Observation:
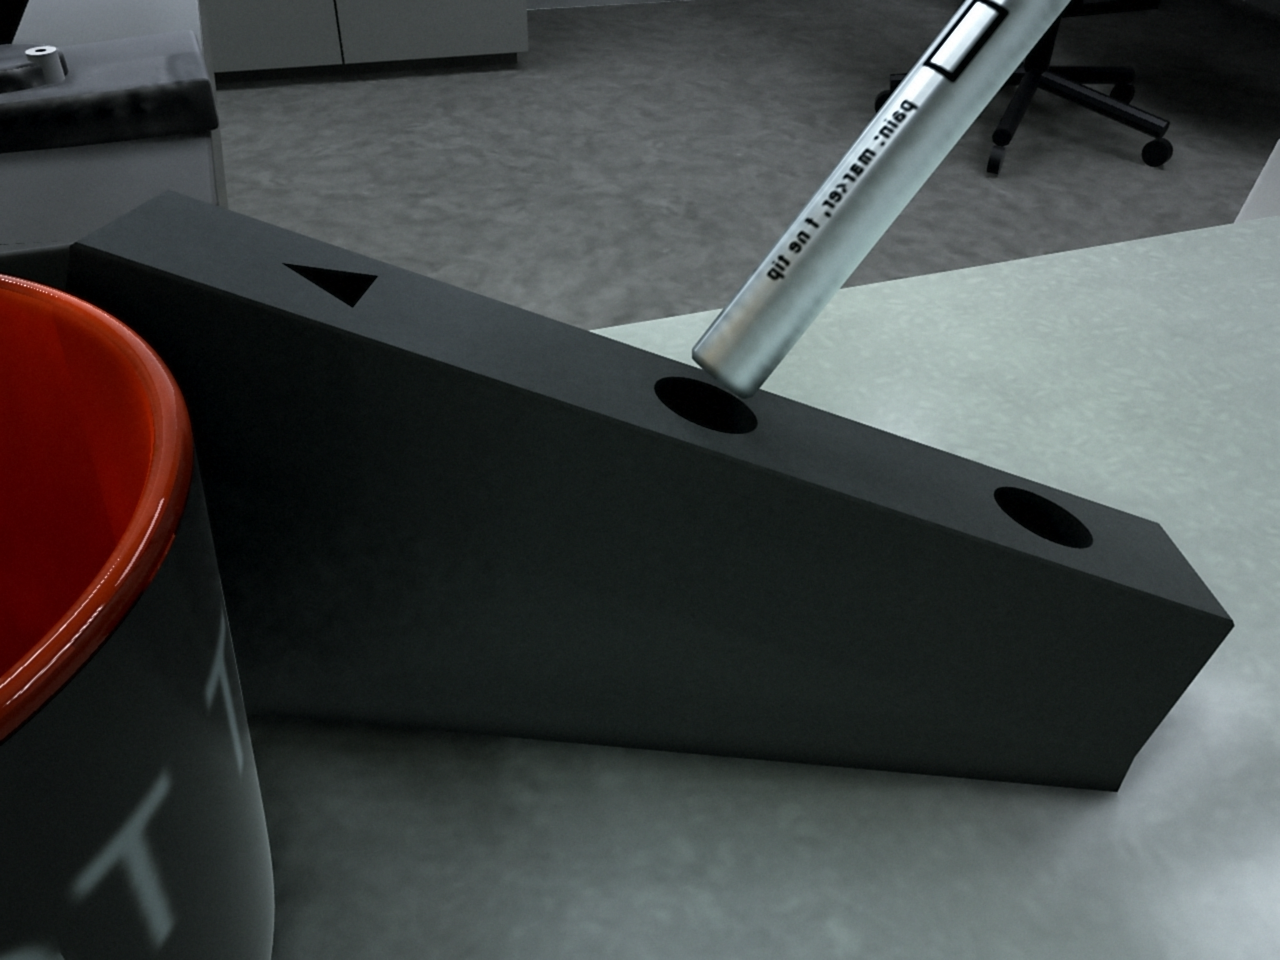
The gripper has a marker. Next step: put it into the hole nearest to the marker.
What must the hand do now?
Tilt the marker's rear end 15.9 degrees left and 17.4 degrees toward the camera, pivoting on its leading end. Then guide it straight in.
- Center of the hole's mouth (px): (706, 404)
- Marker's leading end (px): (717, 378)
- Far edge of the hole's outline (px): (713, 385)
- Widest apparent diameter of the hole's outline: 111 px
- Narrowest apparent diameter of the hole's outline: 42 px
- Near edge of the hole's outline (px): (697, 424)
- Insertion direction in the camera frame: [-0.33, 0.83, 0.46]
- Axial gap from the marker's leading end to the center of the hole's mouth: 4.5 mm
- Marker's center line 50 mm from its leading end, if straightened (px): (870, 10)
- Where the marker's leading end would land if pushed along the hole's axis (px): (706, 406)
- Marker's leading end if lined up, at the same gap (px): (717, 376)
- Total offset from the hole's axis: 0.7 mm
